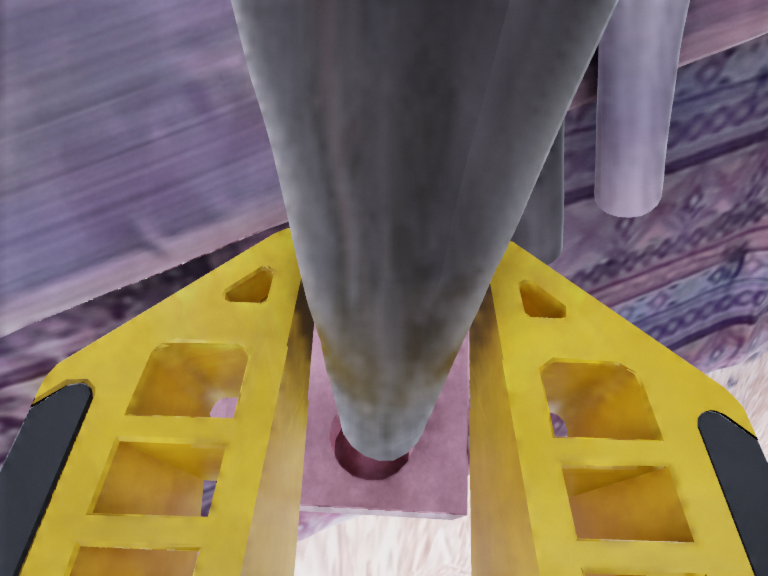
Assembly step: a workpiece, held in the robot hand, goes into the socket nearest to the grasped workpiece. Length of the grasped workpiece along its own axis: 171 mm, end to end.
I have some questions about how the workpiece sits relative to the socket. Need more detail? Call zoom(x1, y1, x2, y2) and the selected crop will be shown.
zoom(270, 300, 480, 510)
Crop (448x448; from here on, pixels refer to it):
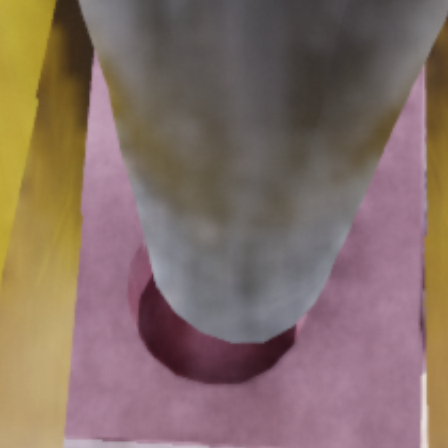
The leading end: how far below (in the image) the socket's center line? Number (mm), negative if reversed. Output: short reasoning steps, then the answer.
Leading end at (241, 250), socket at (218, 290)
Gap along the axis ≈ 13.6 mm
Pushed straight in, it lands at (238, 269)
Its miss has a component of 21.4 px toward the top of the picture
Scale that way ≈ 7.79 px/mm
Offset = 21.4 / 7.79 = 2.7 mm
So: -2.7
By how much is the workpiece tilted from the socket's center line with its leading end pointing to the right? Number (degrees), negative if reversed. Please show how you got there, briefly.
Leading end at (241, 250)
50 mm back along its center line: (249, 154)
If it were straight, that would be at (253, 152)
The difference has a component of 3.5 px to the left
At about 11.2 px/mm, that's 3.5 / 11.2 = 0.3 mm
Its tail end leans asin(0.3 / 50) = 0° that way
So: 0
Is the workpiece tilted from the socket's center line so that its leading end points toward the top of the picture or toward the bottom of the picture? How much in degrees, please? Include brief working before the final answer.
Leading end at (241, 250)
50 mm back along its center line: (249, 154)
If it were straight, that would be at (253, 152)
The difference has a component of 1.8 px toward the bottom of the picture
At about 10.97 px/mm, that's 1.8 / 10.97 = 0.2 mm
Its tail end leans asin(0.2 / 50) = 0° that way
So: 0°
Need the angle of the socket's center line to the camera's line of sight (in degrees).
8°
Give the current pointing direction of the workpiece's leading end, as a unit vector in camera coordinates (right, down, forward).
[-0.02, 0.35, 0.94]
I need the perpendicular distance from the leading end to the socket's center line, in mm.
3.8 mm
